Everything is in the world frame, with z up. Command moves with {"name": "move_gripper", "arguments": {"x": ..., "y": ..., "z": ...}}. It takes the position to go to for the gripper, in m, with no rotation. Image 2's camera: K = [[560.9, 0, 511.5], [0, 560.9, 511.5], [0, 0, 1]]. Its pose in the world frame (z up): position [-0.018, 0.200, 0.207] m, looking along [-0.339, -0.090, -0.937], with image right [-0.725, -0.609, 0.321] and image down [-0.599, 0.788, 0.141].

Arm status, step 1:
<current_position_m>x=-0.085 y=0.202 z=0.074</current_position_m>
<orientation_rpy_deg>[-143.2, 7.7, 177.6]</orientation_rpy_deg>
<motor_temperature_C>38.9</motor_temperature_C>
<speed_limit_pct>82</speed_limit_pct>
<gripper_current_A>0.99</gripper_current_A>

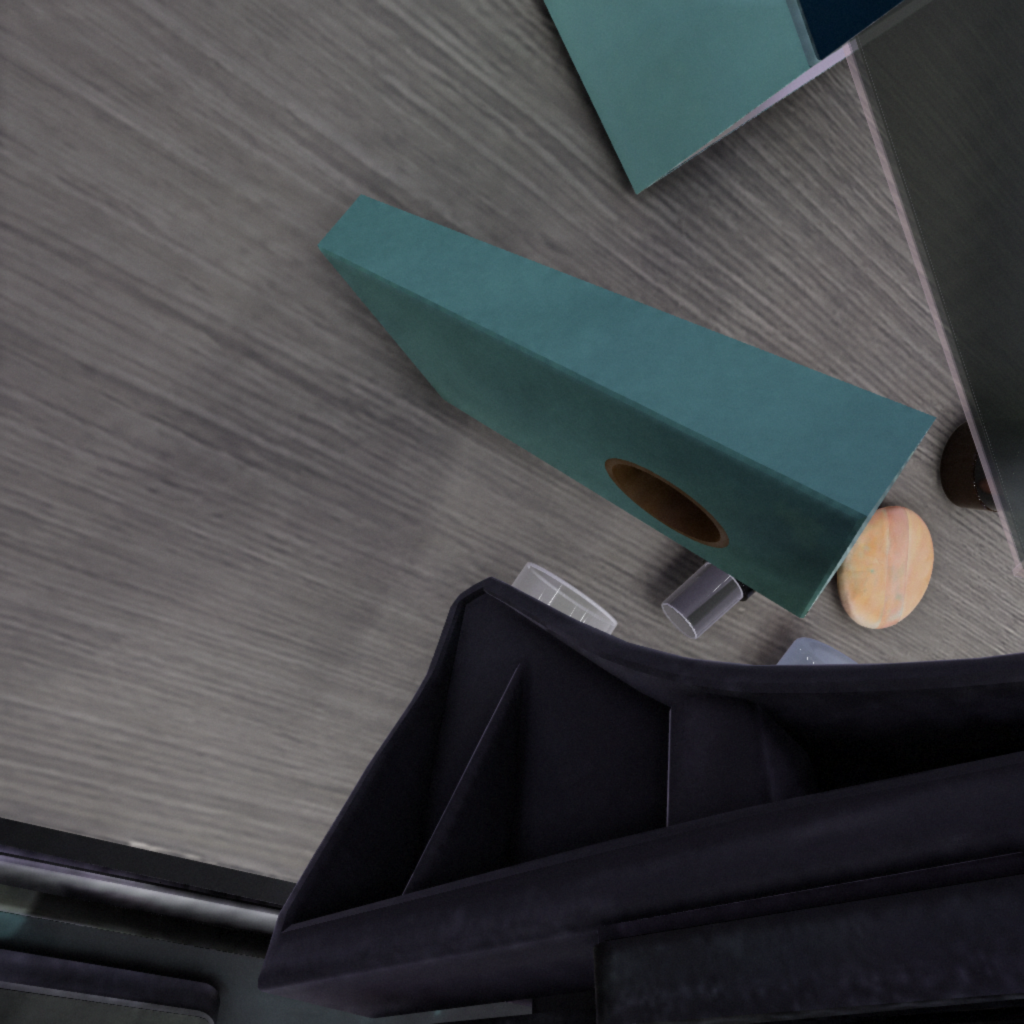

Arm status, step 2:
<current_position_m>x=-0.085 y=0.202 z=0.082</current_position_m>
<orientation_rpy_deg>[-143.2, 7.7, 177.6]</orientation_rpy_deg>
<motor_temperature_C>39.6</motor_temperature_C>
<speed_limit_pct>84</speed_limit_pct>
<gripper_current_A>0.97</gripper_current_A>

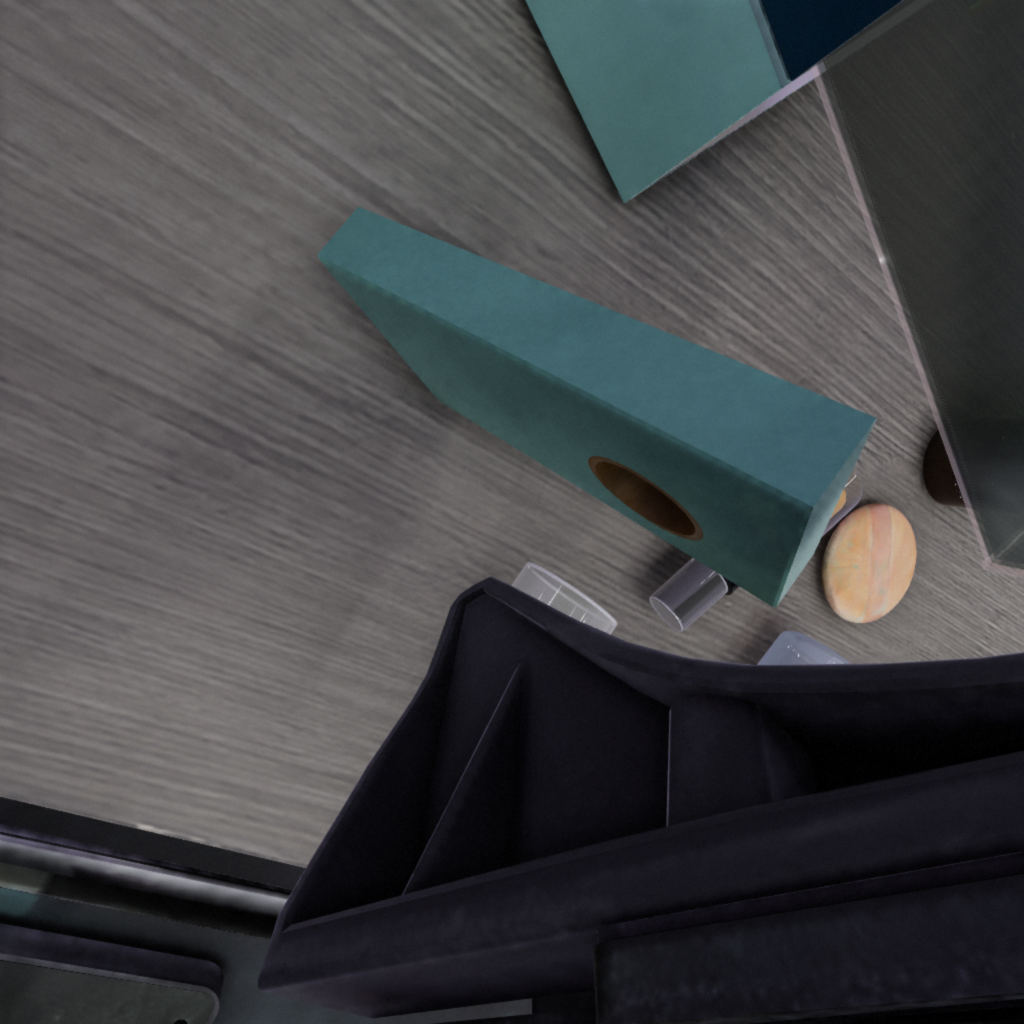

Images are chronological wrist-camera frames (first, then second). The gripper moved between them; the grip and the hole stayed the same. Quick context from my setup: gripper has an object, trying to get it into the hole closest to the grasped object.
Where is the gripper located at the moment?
x=-0.085 y=0.202 z=0.082
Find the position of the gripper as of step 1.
x=-0.085 y=0.202 z=0.074
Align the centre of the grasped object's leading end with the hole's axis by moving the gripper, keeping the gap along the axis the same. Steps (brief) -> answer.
Now at x=-0.085 y=0.202 z=0.082
Move by x=0.001 y=0.000 z=0.002
x: -0.085 + 0.001 = -0.084
y: 0.202 + 0.000 = 0.202
z: 0.082 + 0.002 = 0.084
=> {"name": "move_gripper", "arguments": {"x": -0.084, "y": 0.202, "z": 0.084}}
